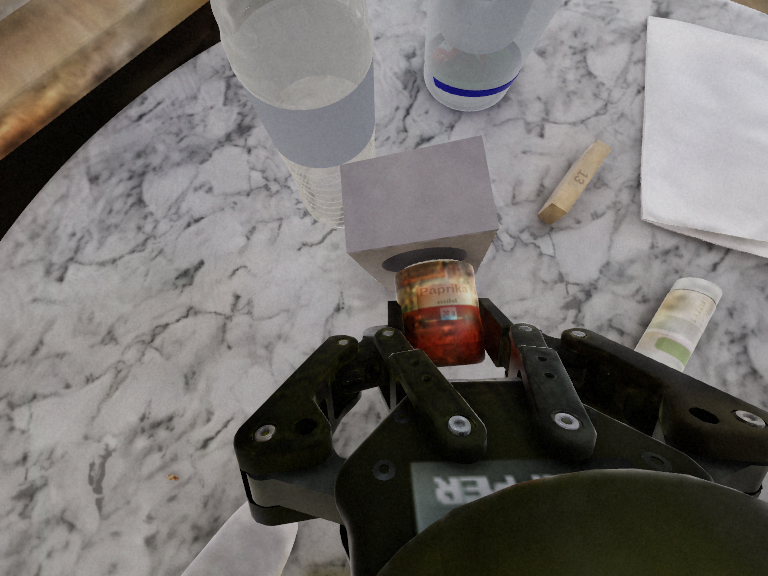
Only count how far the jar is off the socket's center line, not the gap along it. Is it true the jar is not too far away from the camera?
No

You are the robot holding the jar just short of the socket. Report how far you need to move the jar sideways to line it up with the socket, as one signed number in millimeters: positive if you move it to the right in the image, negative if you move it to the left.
-4 mm

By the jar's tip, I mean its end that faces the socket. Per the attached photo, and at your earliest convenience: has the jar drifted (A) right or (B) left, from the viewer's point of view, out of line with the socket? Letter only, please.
A

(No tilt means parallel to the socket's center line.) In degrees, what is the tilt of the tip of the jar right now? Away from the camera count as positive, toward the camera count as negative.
+4°
